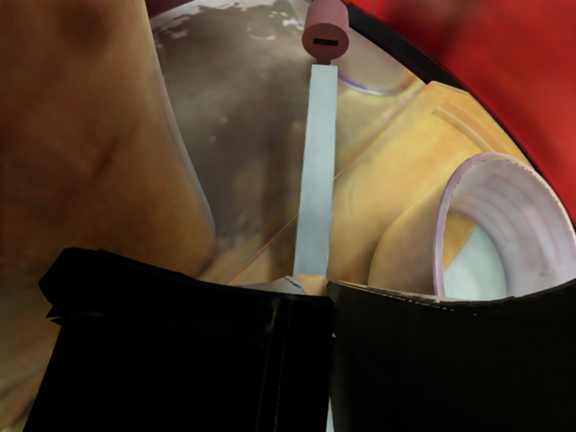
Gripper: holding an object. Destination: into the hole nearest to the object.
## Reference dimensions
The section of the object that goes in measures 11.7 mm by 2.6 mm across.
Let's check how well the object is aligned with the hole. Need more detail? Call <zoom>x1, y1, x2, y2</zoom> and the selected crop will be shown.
<zoom>240, 0, 390, 150</zoom>
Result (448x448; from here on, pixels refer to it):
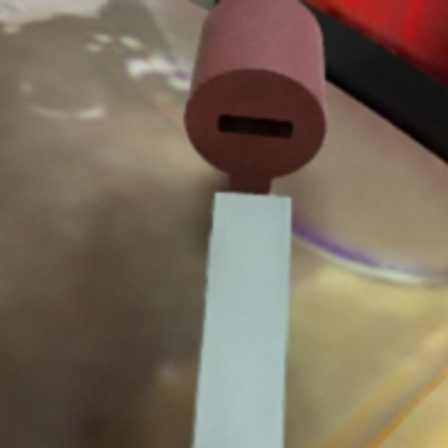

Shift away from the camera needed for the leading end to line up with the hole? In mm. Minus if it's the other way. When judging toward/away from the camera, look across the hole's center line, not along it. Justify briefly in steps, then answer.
Leading end at [251, 198], hole at [255, 126]
Gap along the axis ≈ 24.6 mm
Pushed straight in, it lands at [258, 116]
Its miss has a component of 10.0 px towards the camera
Scale that way ≈ 4.63 px/mm
Offset = 10.0 / 4.63 = 2.2 mm
Answer: +2.2

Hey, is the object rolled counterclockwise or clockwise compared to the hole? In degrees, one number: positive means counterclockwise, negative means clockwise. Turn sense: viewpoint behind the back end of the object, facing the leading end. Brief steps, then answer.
Across its leading end, its midline runs from [212, 196] to [290, 201]
Matched to the hole, that would run from [212, 195] to [290, 202]
So it's rolled about 2° counterclockwise
Answer: +2

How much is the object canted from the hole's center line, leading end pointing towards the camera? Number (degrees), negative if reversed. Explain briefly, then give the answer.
If it were straight, the object would be seen about 37° from end-on
It's seen about 47° from end-on
Its back end leans 47 - 37 = 10° away from the camera, so its leading end points towards the camera
Answer: +10
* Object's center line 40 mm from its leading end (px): [238, 426]
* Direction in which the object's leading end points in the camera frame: [0.10, -0.97, 0.20]
